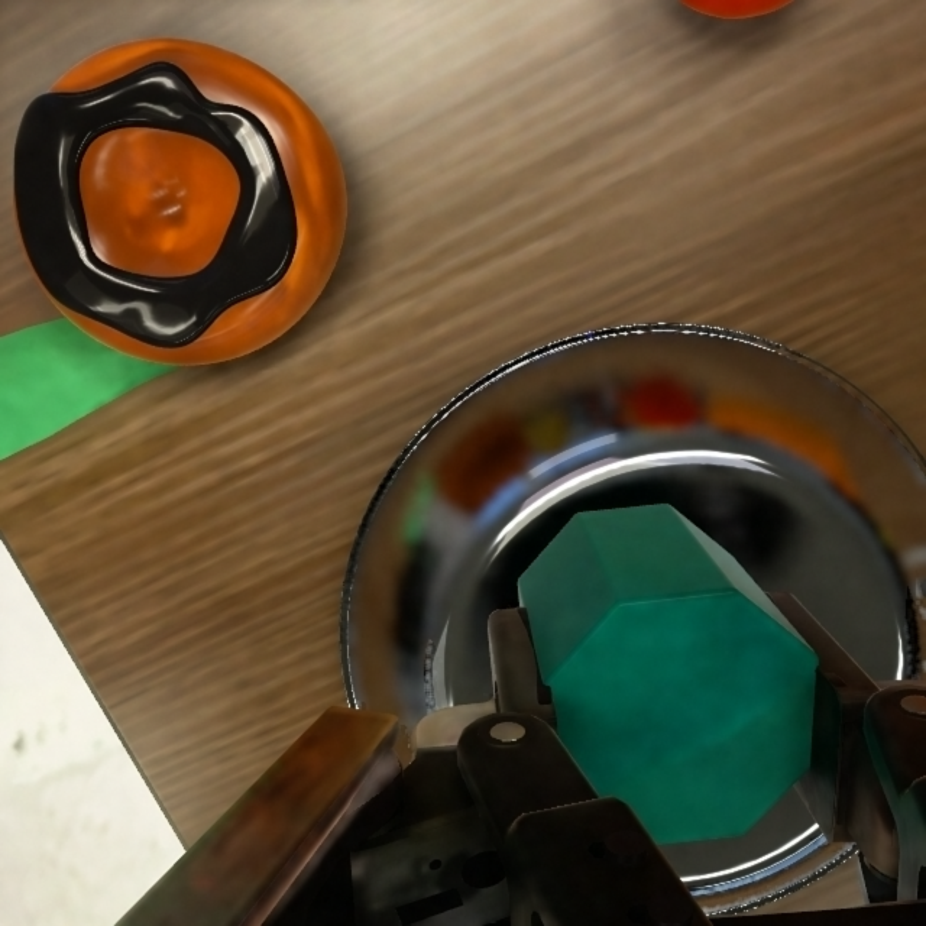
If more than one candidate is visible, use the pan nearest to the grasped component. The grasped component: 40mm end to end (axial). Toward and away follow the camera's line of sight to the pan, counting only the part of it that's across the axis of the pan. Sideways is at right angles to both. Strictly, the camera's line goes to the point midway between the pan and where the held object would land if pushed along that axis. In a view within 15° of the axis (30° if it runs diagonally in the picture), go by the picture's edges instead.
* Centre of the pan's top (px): [669, 688]
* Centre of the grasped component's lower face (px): [627, 609]
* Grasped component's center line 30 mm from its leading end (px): [667, 689]
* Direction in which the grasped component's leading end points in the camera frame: [-0.03, -0.25, 0.97]
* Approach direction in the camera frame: [0.02, -0.18, 0.98]
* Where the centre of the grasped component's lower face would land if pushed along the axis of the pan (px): [615, 579]
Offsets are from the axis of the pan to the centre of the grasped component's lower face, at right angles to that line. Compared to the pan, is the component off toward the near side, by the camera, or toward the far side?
Toward the near side, 24 mm.
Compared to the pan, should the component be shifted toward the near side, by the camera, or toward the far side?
Toward the far side, 24 mm.
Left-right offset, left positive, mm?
1 mm
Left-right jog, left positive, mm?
-1 mm
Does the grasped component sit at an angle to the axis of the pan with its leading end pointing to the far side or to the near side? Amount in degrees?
Near side, 5 deg
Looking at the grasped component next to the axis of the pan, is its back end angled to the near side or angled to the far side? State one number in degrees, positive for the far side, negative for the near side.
5
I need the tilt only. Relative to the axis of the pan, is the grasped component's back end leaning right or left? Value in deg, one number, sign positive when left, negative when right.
-1
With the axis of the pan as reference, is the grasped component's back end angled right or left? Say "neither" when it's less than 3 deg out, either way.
neither
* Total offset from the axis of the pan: 24 mm
